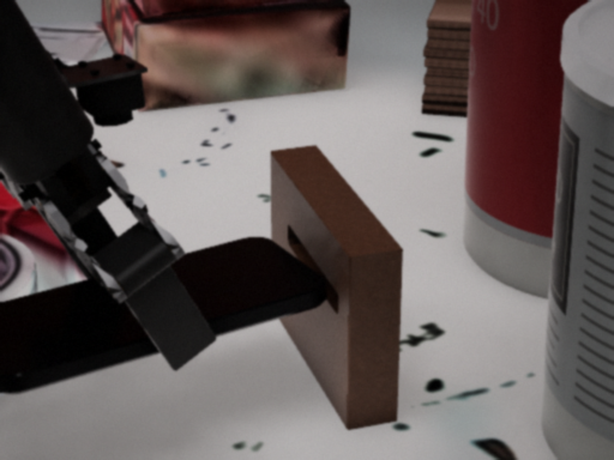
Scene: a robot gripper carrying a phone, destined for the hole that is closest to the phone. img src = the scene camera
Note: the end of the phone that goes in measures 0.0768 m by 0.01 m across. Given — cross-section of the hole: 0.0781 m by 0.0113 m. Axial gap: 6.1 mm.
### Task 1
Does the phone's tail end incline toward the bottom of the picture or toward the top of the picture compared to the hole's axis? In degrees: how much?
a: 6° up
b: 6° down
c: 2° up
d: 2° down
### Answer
b
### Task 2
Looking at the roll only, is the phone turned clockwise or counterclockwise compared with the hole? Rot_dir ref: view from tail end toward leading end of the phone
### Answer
Counterclockwise
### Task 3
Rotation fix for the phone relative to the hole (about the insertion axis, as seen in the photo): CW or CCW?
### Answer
CW
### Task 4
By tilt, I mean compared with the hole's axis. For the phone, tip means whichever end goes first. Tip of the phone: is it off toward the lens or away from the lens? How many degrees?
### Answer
Away from the lens, 7°
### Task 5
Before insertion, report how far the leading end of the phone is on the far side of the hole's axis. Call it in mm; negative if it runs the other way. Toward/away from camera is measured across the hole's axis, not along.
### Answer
0.9
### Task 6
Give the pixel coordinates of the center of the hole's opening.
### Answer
(312,268)
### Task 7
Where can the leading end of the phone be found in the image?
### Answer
(298,266)
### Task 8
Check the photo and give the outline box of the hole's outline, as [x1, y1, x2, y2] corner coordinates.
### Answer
[287, 223, 338, 316]
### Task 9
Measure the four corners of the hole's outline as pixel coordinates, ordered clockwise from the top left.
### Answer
(287,223), (338,295), (338,316), (287,243)
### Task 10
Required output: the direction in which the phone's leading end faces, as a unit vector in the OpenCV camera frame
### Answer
[0.89, -0.24, 0.39]
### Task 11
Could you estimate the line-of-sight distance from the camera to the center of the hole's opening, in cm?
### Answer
72.0 cm
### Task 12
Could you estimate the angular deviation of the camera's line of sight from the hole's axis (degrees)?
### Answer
74
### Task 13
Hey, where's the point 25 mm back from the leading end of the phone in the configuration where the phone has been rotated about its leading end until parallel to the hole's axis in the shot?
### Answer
(248,273)
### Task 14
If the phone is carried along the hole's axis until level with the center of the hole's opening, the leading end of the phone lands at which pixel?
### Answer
(310,264)
